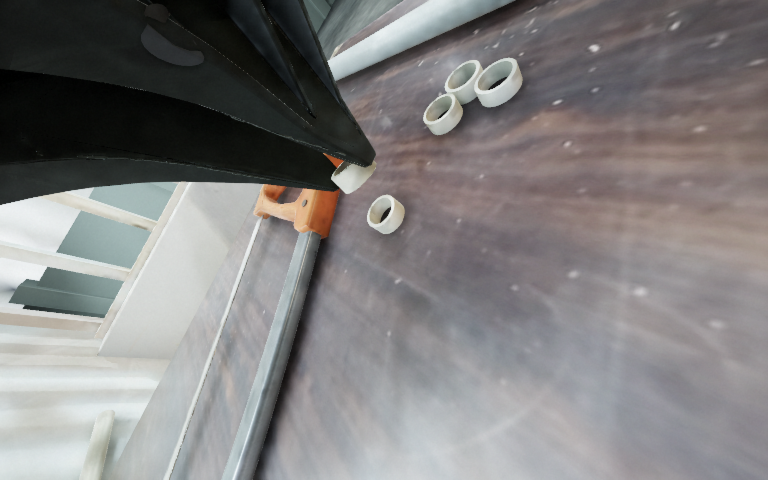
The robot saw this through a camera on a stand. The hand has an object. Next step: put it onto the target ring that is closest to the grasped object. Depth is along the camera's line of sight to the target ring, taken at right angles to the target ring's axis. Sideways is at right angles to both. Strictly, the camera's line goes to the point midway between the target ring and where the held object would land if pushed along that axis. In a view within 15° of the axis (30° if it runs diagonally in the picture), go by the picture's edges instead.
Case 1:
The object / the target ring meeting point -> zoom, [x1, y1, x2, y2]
[340, 120, 470, 250]
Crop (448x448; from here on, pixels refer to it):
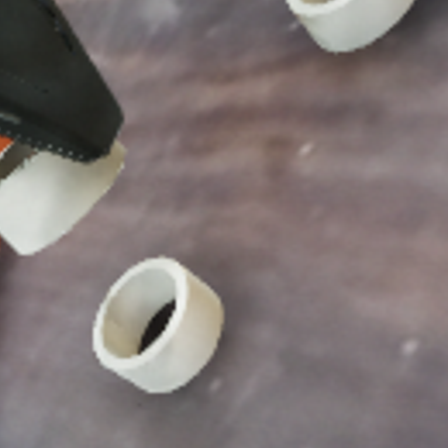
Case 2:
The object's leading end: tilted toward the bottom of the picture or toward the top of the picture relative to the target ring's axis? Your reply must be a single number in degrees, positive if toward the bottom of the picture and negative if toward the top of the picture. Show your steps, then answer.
Leading end at [71, 201]
10 mm back along its center line: [22, 149]
If it were straight, that would be at [20, 162]
The difference has a component of 13.1 px toward the top of the picture
At about 7.33 px/mm, that's 13.1 / 7.33 = 1.8 mm
Its rear end leans asin(1.8 / 10) = 10° that way, so its leading end points toward the bottom of the picture
Final answer: 10
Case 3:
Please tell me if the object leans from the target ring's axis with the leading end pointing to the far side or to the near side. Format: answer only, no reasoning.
Near side
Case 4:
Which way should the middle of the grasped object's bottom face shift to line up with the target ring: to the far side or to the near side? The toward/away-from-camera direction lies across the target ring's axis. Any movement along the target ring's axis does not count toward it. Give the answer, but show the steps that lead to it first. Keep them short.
Leading end at [71, 201], target ring at [138, 312]
Gap along the axis ≈ 25.1 mm
Pushed straight on, it lands at [180, 282]
Its miss has a component of 17.4 px to the near side
Scale that way ≈ 3.73 px/mm
Offset = 17.4 / 3.73 = 4.7 mm
Final answer: Far side
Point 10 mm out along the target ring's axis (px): [97, 284]
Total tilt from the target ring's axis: 18°
